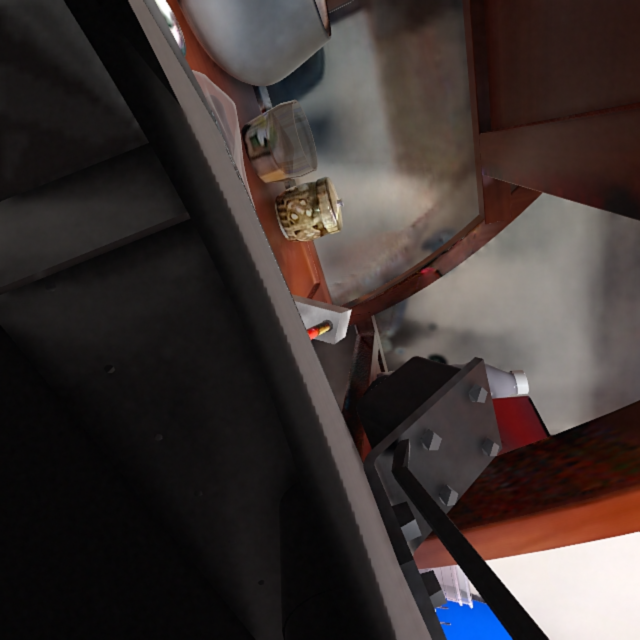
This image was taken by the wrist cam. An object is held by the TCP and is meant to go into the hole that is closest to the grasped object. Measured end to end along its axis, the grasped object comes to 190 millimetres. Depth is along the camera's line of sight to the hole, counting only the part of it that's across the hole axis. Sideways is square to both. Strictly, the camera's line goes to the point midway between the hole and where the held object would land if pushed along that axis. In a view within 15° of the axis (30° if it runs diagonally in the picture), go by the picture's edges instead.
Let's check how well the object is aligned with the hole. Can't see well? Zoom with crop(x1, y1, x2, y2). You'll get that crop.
crop(270, 290, 370, 390)
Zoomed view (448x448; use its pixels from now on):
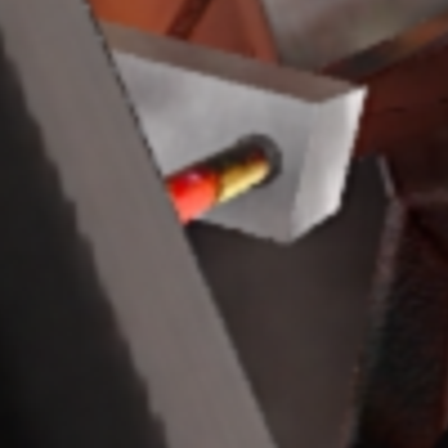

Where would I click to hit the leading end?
(251, 159)

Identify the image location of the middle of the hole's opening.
(256, 159)

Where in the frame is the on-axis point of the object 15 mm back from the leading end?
(212, 179)

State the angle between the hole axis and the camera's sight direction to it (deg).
18

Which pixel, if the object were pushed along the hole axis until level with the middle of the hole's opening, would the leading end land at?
(277, 148)

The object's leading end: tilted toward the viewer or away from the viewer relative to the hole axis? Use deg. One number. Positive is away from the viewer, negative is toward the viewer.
-9

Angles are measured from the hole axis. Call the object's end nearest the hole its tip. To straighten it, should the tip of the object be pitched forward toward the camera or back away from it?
The tip should be pitched back away from the camera.

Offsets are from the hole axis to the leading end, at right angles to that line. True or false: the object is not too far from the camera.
True

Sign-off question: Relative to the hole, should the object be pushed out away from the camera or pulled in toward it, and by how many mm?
Out away from the camera, 4.3 mm
